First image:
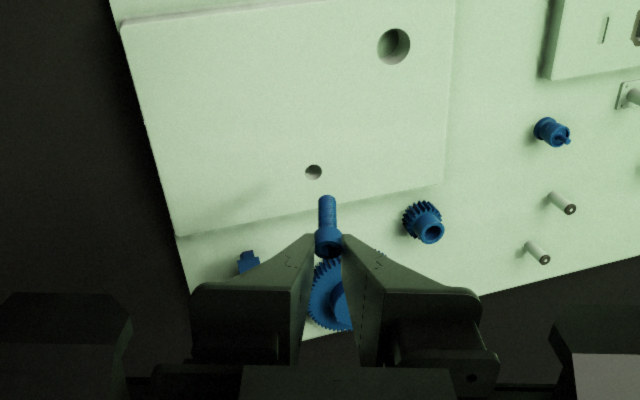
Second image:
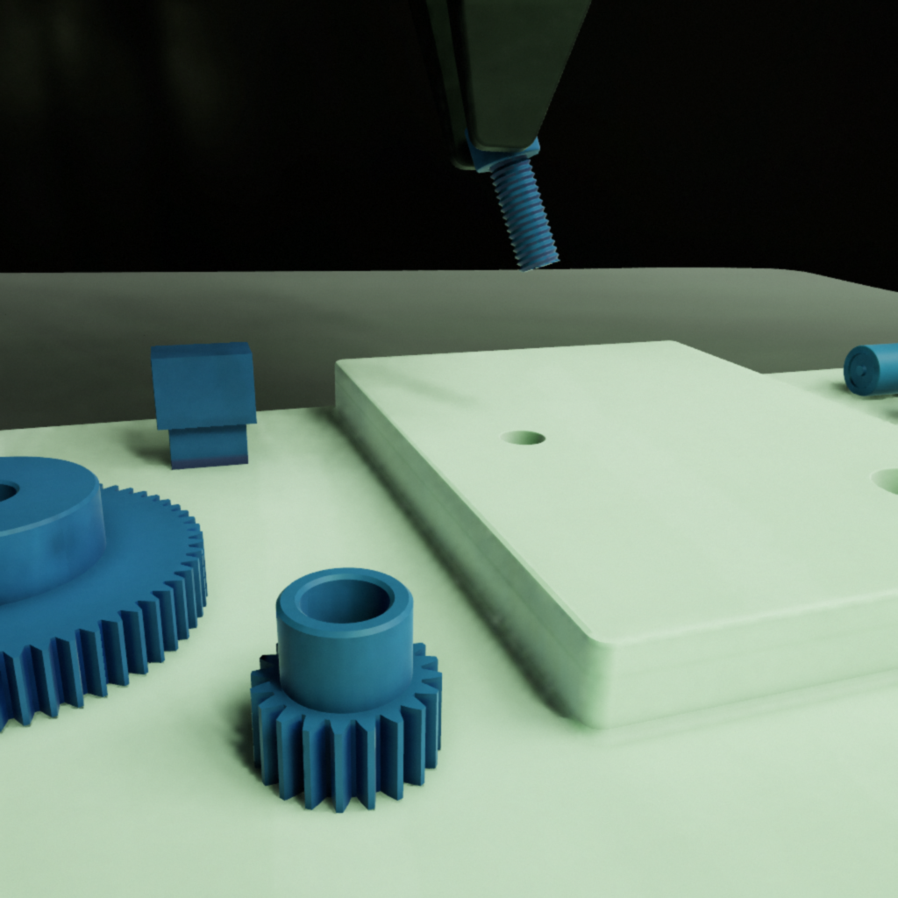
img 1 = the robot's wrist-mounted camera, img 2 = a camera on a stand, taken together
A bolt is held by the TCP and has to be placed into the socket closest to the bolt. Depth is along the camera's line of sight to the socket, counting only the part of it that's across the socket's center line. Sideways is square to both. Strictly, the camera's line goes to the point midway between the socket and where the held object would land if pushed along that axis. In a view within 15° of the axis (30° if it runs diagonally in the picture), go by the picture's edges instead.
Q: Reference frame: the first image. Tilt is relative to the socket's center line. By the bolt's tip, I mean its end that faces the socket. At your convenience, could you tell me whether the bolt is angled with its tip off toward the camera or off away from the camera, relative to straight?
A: Toward
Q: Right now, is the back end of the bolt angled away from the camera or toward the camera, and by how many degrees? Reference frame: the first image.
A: Away from the camera, 9 degrees
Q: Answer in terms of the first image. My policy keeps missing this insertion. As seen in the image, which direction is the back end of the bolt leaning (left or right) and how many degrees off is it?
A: Left, 19 degrees
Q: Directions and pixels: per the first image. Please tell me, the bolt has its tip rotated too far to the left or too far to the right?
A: Too far to the right.
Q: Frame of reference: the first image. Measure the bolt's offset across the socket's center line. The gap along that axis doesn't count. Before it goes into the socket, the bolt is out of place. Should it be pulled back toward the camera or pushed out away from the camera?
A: Pushed out
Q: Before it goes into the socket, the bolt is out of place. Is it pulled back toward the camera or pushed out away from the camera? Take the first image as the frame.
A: Pulled back
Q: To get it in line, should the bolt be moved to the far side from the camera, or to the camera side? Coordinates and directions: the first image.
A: To the far side from the camera, 3 mm.
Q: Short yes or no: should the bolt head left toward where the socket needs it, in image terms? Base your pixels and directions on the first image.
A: No
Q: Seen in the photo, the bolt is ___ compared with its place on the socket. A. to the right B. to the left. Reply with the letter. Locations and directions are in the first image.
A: B
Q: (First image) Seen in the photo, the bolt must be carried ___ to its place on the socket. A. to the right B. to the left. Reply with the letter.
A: A
